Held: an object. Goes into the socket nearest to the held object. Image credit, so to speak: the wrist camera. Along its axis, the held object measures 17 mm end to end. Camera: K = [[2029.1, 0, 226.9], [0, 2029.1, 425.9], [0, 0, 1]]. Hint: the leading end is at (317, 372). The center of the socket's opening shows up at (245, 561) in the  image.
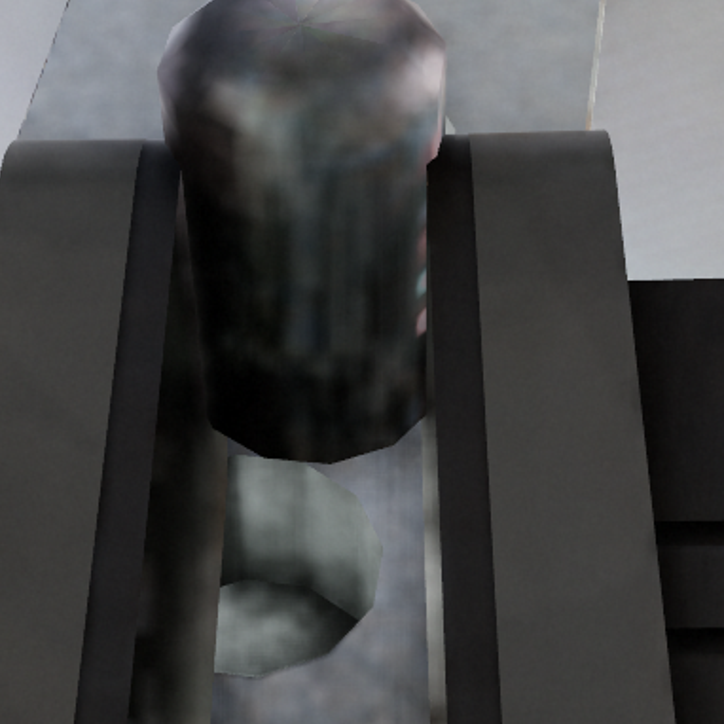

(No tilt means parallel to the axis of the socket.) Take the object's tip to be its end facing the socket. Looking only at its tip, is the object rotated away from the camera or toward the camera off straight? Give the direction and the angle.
Toward the camera, 4°

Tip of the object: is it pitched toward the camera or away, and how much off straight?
Toward, 4°

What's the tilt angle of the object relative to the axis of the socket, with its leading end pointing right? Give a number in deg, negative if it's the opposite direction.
+1

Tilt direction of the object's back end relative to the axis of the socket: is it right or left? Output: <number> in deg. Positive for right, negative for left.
-1
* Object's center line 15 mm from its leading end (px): (302, 75)
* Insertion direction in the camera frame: [0.06, 0.64, 0.77]
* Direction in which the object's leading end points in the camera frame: [0.07, 0.69, 0.72]
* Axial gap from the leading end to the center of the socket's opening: 13 mm
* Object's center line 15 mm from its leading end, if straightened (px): (308, 93)
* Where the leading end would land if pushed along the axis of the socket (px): (323, 557)
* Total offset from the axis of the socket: 4 mm
